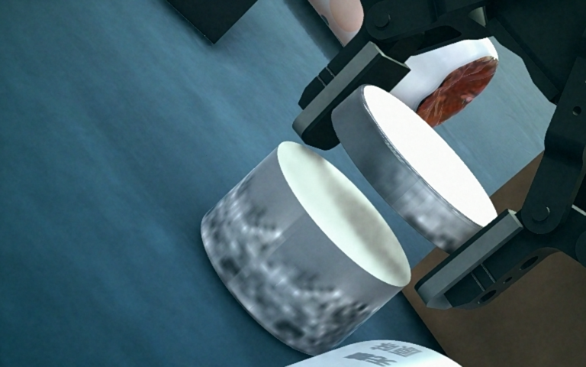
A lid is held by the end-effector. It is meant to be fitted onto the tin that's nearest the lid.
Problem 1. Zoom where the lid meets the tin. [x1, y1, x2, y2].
[240, 47, 560, 367]
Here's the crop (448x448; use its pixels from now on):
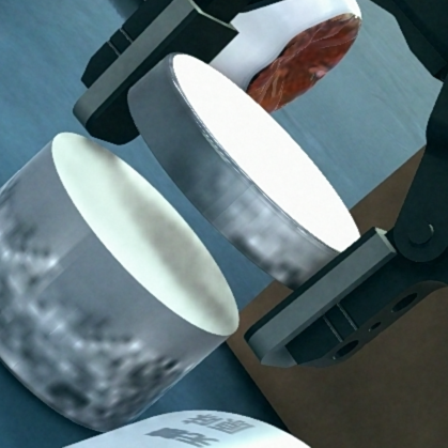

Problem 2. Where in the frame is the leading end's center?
x=227, y=190

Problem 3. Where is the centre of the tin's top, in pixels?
x=147, y=231

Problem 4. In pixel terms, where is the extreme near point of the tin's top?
x=116, y=258

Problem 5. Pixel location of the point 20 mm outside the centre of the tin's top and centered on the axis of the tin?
x=212, y=172

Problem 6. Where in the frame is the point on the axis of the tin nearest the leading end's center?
x=210, y=174

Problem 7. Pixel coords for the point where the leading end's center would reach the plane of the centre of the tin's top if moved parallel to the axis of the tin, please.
x=164, y=247

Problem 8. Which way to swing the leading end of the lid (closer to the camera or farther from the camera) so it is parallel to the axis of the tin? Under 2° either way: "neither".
neither

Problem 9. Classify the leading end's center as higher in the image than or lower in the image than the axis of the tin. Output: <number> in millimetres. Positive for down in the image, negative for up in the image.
+5.1

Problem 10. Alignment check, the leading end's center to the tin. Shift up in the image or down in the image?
Up

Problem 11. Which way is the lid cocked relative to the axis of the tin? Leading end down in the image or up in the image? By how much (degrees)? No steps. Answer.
Down, 0.9°

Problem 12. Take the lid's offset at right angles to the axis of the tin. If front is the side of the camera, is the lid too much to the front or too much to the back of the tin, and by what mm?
Too much to the back, 2.1 mm.

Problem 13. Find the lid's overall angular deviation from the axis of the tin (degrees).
1.0°
